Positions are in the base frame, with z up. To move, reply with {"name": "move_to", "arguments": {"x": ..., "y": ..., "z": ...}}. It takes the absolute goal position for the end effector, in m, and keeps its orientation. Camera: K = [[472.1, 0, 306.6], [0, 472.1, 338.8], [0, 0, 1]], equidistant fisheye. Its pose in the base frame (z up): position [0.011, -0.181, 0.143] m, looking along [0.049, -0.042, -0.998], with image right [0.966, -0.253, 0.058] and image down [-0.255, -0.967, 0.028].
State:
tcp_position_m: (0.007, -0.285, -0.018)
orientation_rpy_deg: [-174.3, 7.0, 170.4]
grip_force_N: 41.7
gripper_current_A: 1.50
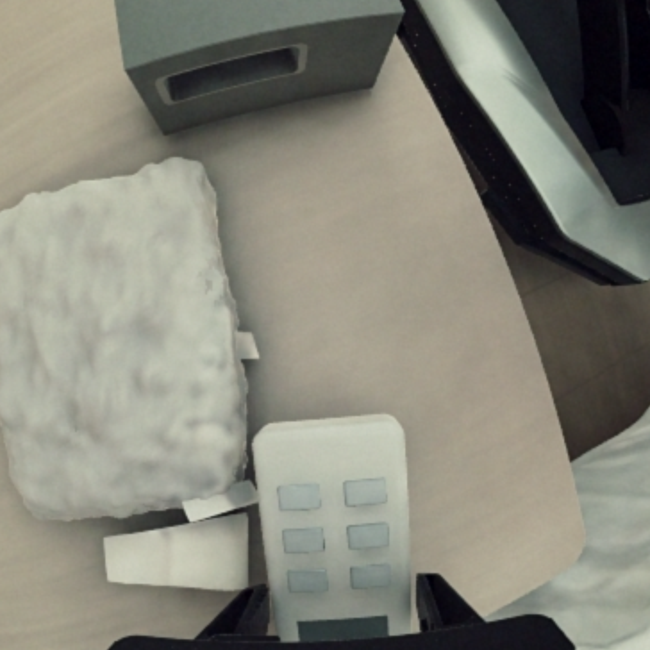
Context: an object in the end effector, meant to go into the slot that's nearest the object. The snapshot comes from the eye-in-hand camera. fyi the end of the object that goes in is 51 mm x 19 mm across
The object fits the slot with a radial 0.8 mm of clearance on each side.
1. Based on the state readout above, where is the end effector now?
(0.007, -0.285, -0.018)
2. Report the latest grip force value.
41.7 N
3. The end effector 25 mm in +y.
{"name": "move_to", "arguments": {"x": 0.007, "y": -0.260, "z": -0.018}}
